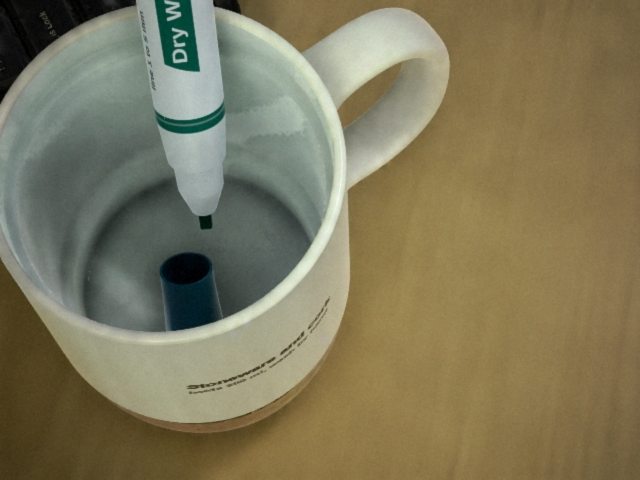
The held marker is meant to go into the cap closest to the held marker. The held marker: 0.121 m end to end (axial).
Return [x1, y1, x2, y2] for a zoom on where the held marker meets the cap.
[130, 120, 310, 300]
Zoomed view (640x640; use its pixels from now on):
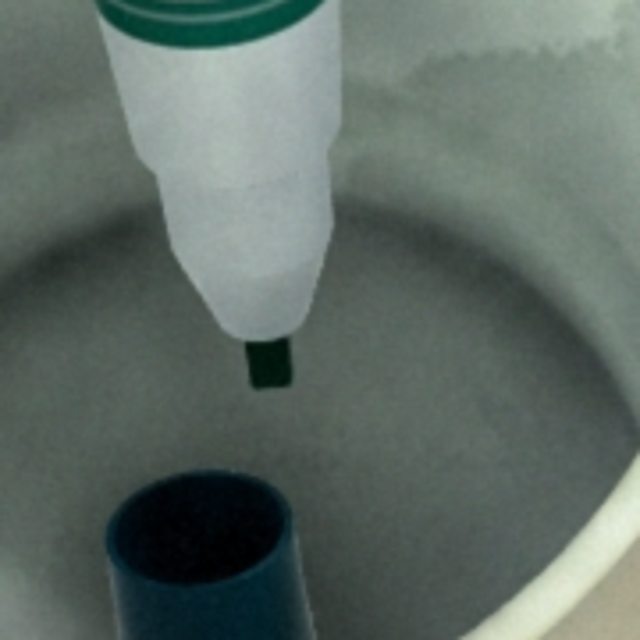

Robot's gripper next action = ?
Move the held marker 7.2 mm left. Then guide it straight in.

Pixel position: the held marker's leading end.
[274, 388]

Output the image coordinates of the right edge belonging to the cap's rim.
[284, 516]

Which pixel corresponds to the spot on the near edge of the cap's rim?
[206, 583]

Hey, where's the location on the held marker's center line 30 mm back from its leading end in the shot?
[228, 60]

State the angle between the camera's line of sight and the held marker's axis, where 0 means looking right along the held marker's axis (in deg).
52 deg

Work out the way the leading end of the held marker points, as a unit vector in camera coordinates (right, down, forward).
[0.07, 0.78, 0.62]

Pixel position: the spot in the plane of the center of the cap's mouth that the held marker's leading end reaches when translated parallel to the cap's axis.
[292, 514]
